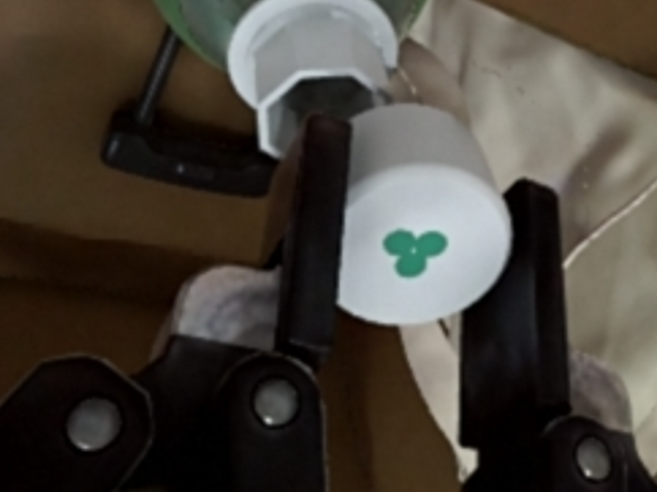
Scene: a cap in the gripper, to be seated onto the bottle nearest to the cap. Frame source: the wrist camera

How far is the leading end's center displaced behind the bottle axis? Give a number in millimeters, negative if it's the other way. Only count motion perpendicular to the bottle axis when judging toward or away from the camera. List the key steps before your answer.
Leading end at (398, 182), bottle at (326, 122)
Gap along the axis ≈ 14.0 mm
Pushed straight on, it lands at (383, 127)
Its miss has a component of 17.8 px away from the viewer
Scale that way ≈ 4.23 px/mm
Offset = 17.8 / 4.23 = 4.2 mm
Final answer: 4.2
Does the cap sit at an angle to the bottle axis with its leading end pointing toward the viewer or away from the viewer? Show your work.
If it were straight, the cap would be seen about 47° from end-on
It's seen about 36° from end-on
Its tail end leans 47 - 36 = 11° toward the viewer, so its leading end points away from the viewer
Final answer: Away
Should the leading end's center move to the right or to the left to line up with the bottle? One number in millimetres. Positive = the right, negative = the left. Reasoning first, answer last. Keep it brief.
Leading end at (398, 182), bottle at (326, 122)
Gap along the axis ≈ 14.0 mm
Pushed straight on, it lands at (383, 127)
Its miss has a component of 55.0 px to the right
Scale that way ≈ 5.69 px/mm
Offset = 55.0 / 5.69 = 9.7 mm
Final answer: -9.7
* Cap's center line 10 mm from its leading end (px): (407, 218)
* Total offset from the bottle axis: 10.5 mm
